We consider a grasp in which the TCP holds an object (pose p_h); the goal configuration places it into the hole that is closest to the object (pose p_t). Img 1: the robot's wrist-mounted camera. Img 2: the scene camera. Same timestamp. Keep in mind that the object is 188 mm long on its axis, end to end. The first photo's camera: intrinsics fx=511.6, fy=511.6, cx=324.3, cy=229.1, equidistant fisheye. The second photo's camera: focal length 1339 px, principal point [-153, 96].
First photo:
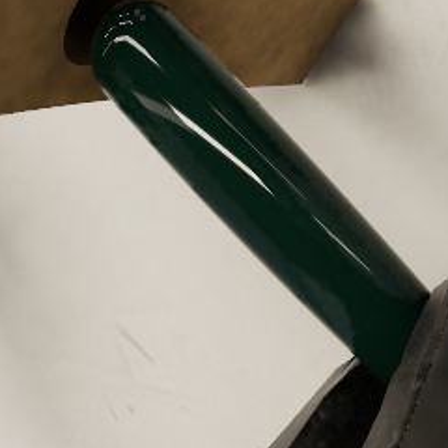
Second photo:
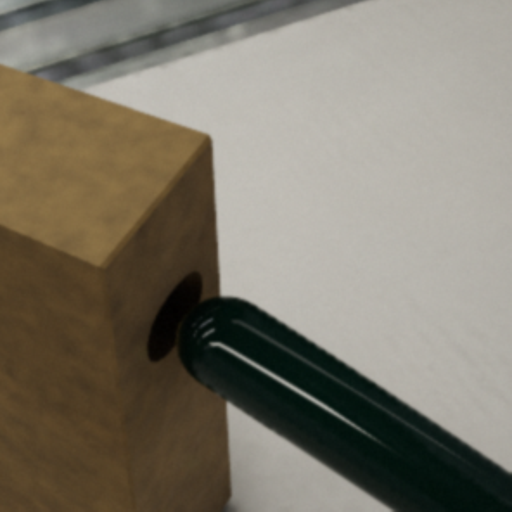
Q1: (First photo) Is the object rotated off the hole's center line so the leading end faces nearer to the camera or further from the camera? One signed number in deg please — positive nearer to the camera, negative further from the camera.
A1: 11
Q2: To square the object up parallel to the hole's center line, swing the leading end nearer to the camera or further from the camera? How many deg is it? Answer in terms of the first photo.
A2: Further, 11 degrees
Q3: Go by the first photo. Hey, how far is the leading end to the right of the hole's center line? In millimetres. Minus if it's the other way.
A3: 0.4
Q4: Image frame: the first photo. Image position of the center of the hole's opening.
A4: [104, 19]
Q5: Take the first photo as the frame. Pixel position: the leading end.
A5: [110, 22]
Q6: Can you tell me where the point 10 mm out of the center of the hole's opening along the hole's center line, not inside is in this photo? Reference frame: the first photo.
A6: [139, 59]
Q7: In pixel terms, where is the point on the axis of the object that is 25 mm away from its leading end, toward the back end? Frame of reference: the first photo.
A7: [227, 149]
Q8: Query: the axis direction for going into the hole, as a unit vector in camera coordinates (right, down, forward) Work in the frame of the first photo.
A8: [-0.67, -0.72, 0.20]
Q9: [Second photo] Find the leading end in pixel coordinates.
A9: [188, 317]
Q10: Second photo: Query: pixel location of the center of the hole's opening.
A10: [175, 316]
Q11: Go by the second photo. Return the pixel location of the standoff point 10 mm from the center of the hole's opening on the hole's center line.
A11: [238, 344]
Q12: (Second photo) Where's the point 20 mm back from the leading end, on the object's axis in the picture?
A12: [309, 398]
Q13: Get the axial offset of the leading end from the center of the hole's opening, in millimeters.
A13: 1.7 mm
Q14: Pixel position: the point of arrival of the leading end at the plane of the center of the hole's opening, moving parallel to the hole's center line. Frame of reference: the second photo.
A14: [177, 312]
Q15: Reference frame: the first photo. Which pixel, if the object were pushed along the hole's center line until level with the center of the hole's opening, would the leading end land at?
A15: [104, 16]
